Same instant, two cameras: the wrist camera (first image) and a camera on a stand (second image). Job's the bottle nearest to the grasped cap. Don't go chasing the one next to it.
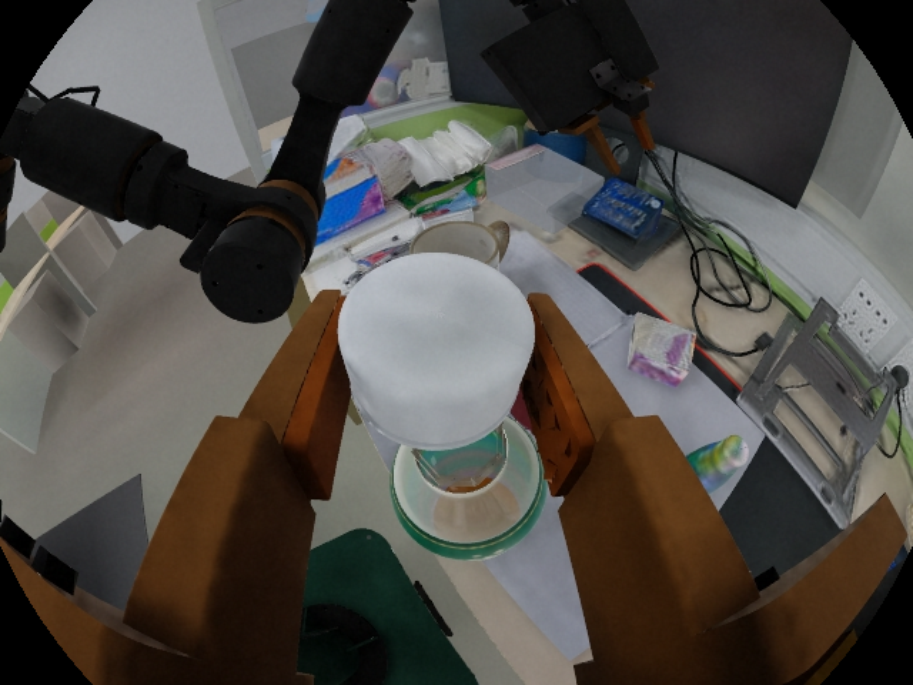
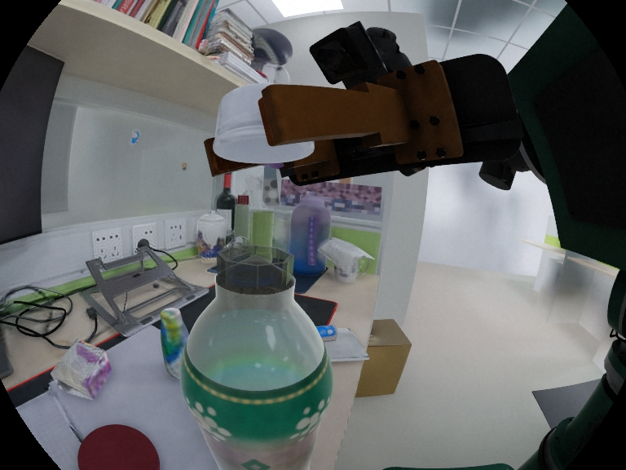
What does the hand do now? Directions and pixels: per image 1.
Swing the grasped cap's top 8° to the left and 2° away from the viewer, pivoting on its lower end. Move the grasped cap 1.5 mm to the right and 0.9 mm toward the viewer. Then guide it straight on.
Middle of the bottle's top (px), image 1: (457, 436)
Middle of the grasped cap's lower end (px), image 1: (434, 371)
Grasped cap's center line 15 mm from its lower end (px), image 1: (437, 316)
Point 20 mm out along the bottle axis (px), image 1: (450, 402)
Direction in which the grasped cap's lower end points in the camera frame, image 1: [-0.07, 0.59, 0.80]
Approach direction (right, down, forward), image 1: [0.08, 0.60, 0.80]
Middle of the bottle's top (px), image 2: (255, 253)
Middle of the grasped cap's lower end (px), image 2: (263, 152)
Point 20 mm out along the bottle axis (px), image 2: (259, 190)
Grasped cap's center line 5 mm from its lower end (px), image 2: (264, 136)
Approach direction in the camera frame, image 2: [-0.09, 0.98, 0.17]
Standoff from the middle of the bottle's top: 31.6 mm
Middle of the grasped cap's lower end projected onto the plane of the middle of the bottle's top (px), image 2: (256, 255)
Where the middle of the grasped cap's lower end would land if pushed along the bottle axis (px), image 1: (450, 435)
